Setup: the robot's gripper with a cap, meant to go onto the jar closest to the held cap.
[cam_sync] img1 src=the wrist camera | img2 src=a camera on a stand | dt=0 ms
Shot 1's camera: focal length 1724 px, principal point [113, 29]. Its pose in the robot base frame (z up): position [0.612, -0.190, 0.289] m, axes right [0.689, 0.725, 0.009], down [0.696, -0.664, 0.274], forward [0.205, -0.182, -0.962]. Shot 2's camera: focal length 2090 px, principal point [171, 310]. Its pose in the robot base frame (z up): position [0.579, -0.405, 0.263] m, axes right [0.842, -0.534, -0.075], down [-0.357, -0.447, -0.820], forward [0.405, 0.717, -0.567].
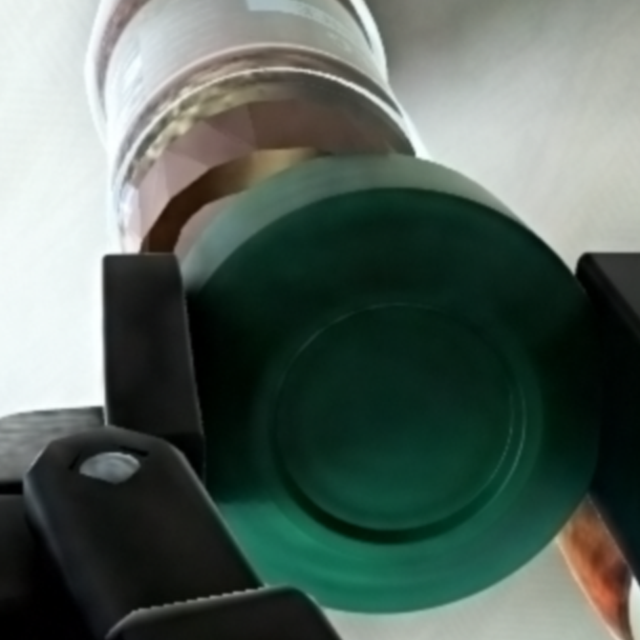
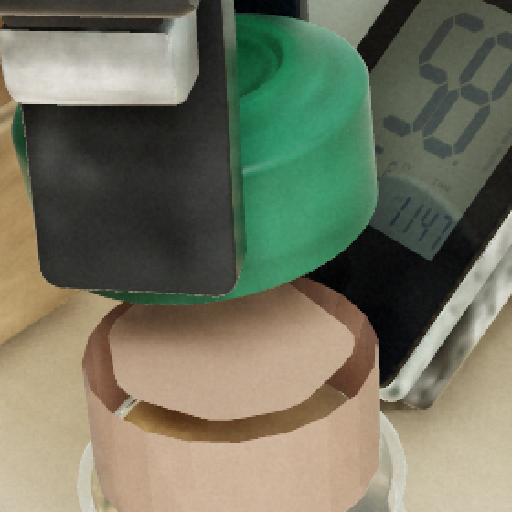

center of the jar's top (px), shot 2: [226, 342]
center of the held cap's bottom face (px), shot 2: [208, 212]

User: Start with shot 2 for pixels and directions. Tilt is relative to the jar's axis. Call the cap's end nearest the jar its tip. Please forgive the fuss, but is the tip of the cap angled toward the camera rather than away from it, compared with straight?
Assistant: Yes
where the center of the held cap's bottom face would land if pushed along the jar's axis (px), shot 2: [216, 315]
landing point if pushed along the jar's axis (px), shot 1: [341, 283]
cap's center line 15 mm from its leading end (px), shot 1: [388, 405]
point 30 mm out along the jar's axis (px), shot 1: [324, 441]
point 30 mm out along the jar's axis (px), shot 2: [210, 124]
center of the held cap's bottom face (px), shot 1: [361, 345]
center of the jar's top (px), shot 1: [289, 303]

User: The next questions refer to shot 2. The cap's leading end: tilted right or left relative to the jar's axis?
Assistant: right

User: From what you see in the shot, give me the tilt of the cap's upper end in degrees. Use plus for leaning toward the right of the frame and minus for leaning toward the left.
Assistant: -5°

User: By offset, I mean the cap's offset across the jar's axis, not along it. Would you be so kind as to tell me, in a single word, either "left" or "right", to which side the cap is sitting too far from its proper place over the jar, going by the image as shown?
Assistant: left

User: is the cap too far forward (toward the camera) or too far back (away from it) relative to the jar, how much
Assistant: too far back, 6 mm

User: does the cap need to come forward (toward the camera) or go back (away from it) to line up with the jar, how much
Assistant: forward, 6 mm

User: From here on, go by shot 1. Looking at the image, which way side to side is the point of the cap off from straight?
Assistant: Left

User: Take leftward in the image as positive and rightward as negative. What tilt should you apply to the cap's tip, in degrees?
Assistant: -2°
